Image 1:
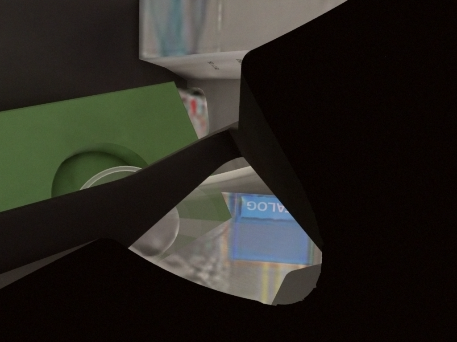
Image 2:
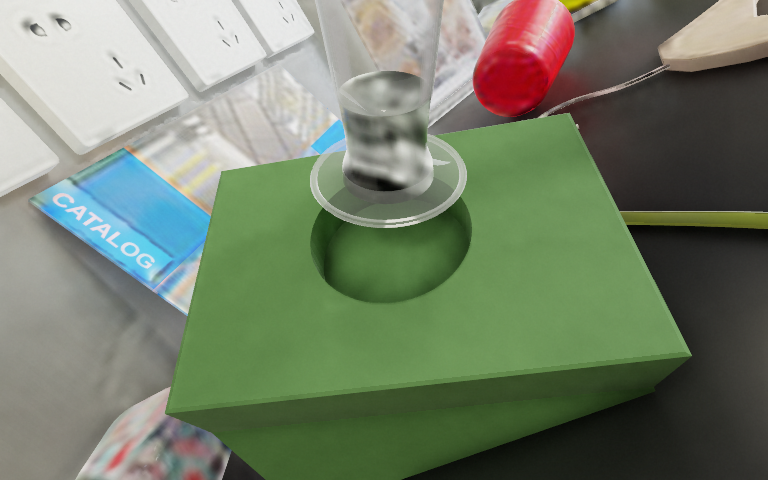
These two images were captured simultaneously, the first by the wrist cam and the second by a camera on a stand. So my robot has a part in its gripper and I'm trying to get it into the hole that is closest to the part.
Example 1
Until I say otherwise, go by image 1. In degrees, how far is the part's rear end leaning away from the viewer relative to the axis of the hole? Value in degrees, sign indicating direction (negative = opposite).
-7
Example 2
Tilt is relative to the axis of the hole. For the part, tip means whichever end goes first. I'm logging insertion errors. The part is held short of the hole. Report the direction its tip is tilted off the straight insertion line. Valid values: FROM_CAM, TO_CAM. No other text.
FROM_CAM
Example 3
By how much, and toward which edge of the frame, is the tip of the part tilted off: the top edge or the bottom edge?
8° toward the top edge
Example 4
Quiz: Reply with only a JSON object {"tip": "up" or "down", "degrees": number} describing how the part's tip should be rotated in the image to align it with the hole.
{"tip": "down", "degrees": 8}
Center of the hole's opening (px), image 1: [110, 193]
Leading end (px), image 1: [126, 219]
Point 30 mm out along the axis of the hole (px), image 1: [137, 180]
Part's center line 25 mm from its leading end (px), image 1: [148, 223]
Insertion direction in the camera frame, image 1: [-0.62, 0.23, 0.75]
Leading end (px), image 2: [388, 174]
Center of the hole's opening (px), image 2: [388, 229]
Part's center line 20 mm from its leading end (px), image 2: [385, 115]
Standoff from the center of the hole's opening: 10 mm
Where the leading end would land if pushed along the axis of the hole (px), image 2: [392, 195]
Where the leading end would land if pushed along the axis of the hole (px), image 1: [118, 222]
